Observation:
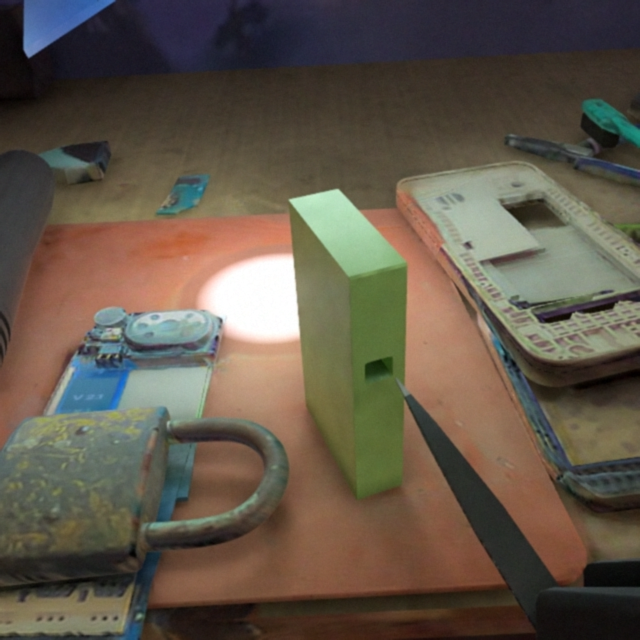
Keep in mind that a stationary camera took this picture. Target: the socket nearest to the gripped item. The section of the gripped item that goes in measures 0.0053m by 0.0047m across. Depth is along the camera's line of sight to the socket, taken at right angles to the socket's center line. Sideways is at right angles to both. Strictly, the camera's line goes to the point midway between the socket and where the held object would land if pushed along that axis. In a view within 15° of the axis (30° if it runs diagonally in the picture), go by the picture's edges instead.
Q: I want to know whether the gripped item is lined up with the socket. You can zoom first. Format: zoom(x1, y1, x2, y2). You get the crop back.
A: zoom(310, 310, 470, 470)
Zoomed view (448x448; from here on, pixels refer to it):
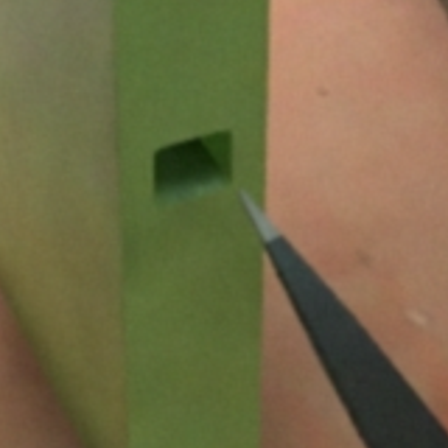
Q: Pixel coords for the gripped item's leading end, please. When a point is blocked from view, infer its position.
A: (243, 199)
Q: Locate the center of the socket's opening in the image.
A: (193, 168)
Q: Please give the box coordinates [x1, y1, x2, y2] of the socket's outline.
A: [153, 127, 232, 209]
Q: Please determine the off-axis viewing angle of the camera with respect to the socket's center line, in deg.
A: 46°
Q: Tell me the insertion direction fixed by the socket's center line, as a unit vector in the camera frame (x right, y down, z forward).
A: [-0.35, -0.54, 0.77]
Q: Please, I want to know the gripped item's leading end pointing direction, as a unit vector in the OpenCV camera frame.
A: [-0.33, -0.56, 0.76]
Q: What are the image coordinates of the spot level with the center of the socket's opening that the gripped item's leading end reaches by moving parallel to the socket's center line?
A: (236, 189)
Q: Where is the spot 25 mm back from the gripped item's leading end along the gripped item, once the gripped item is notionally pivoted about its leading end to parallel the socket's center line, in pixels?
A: (385, 396)
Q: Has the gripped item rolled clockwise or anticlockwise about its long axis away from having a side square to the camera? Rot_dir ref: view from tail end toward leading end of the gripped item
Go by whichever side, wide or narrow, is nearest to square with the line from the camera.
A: clockwise
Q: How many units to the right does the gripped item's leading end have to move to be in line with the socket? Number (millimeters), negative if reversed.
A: -2.0
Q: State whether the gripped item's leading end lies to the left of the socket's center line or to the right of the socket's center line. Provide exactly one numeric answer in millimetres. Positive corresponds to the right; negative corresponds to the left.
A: 2.0
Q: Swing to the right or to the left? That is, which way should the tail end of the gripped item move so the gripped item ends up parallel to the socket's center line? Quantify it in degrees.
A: right, 2°
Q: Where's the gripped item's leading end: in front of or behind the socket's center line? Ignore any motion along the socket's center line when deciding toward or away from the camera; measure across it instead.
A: behind
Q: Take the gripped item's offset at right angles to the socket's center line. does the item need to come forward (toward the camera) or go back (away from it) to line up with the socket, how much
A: forward, 5.3 mm
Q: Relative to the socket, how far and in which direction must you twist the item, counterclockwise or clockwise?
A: Twist it 19° clockwise.
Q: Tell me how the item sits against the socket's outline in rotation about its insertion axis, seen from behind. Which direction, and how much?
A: Counterclockwise, 19 degrees
